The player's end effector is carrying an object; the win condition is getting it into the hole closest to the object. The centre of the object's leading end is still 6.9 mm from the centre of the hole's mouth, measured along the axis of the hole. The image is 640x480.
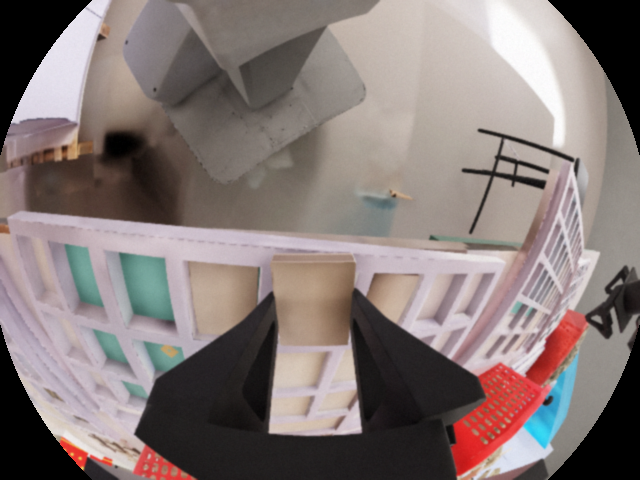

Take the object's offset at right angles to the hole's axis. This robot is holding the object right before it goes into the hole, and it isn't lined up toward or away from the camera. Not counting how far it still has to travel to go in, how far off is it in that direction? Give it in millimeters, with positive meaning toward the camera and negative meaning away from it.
+16.0 mm

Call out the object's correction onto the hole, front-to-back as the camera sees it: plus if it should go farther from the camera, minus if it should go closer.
+16.0 mm

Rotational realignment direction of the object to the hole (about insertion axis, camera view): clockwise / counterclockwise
clockwise

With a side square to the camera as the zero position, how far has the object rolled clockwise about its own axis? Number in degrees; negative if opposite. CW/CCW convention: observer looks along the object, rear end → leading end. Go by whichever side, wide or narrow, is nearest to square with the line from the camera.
-1

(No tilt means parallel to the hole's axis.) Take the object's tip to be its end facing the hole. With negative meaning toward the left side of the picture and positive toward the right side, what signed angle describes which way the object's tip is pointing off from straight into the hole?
+12°

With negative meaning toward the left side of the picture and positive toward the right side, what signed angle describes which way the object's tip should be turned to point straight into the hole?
-12°

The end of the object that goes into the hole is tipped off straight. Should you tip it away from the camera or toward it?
toward

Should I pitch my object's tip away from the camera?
No.
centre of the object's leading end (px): (313, 298)
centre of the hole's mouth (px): (316, 312)
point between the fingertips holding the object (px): (313, 299)
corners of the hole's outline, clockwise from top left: (288, 268), (360, 272), (336, 342), (277, 344)
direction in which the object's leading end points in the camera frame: [-0.02, -0.36, 0.93]
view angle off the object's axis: 36°
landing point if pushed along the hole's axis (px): (310, 291)
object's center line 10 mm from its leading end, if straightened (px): (318, 310)
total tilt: 13°
